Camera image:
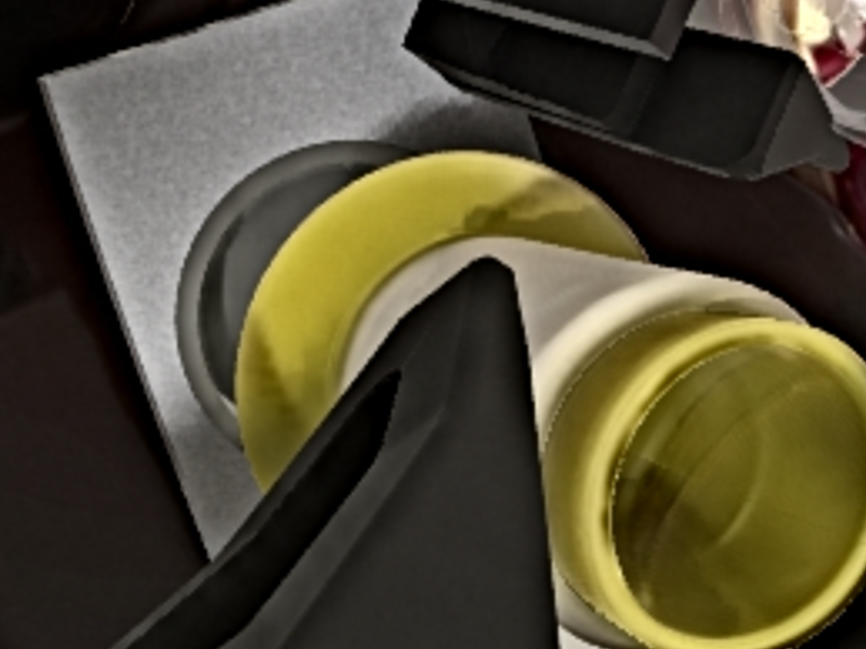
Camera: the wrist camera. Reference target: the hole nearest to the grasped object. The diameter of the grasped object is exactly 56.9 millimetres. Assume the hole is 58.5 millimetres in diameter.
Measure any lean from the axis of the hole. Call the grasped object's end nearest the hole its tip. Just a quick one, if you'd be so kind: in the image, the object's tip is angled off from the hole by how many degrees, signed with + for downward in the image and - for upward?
+3°

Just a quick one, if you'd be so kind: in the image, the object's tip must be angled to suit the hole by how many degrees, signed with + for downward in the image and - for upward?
-3°

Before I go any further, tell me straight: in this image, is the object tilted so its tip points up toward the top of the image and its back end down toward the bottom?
No

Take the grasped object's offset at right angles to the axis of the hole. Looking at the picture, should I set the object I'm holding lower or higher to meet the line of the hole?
lower

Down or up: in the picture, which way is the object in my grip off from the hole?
up

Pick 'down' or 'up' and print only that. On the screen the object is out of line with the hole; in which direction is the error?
up

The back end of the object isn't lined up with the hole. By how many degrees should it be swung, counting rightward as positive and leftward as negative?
-2°

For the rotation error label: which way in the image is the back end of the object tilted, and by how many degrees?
Right, 2°

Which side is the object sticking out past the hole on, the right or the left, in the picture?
left
